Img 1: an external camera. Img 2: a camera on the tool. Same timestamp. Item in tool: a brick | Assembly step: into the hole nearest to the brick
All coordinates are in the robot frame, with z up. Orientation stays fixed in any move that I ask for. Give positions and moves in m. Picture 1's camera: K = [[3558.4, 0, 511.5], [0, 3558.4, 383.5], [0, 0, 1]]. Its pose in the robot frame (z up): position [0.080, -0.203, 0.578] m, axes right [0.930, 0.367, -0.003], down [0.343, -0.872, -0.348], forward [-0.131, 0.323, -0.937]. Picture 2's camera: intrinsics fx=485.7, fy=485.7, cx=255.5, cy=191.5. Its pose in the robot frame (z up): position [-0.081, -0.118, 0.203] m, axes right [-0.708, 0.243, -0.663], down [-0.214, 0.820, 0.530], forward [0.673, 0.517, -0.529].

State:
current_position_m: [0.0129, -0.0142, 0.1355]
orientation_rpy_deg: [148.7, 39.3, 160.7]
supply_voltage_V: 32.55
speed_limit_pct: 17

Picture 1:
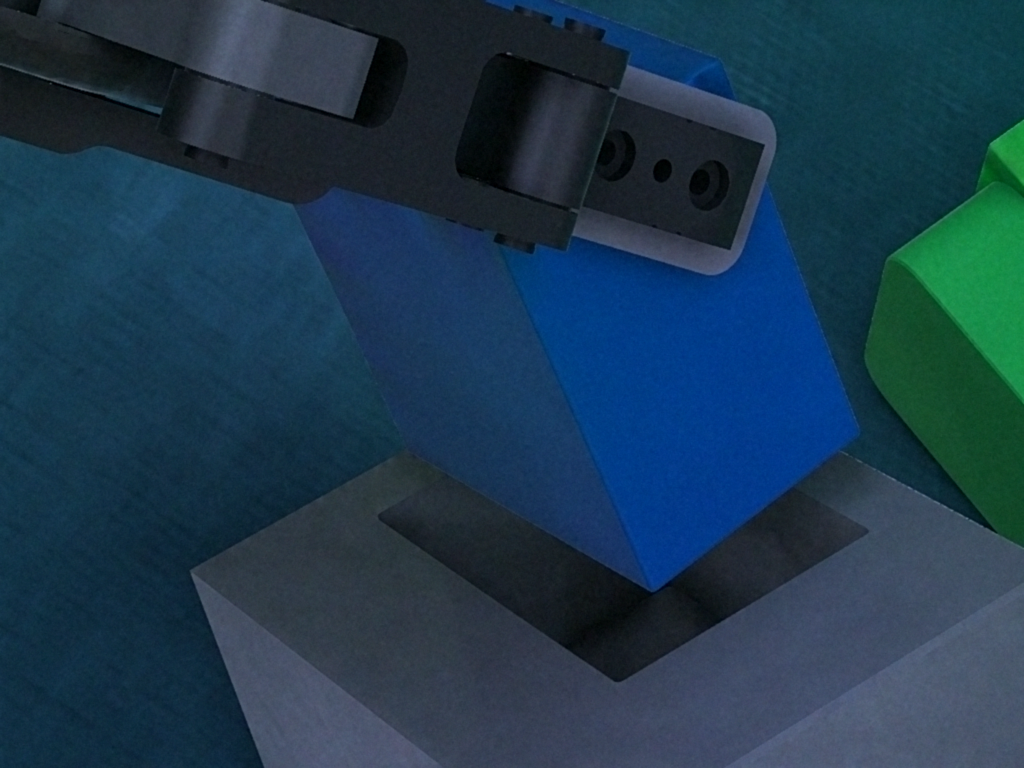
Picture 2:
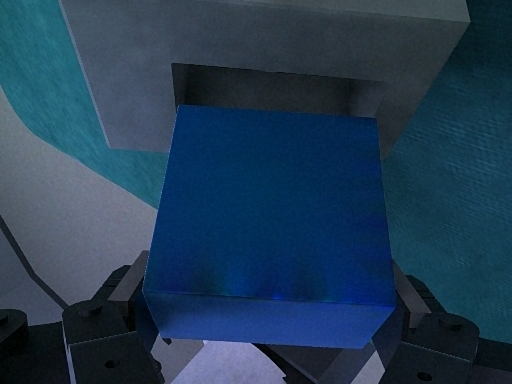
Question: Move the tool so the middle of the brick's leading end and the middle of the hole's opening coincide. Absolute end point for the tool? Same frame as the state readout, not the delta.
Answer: [0.0147, -0.0242, 0.1296]

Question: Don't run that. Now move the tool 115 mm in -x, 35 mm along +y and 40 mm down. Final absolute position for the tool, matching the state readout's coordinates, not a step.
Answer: [-0.1021, 0.0208, 0.0955]
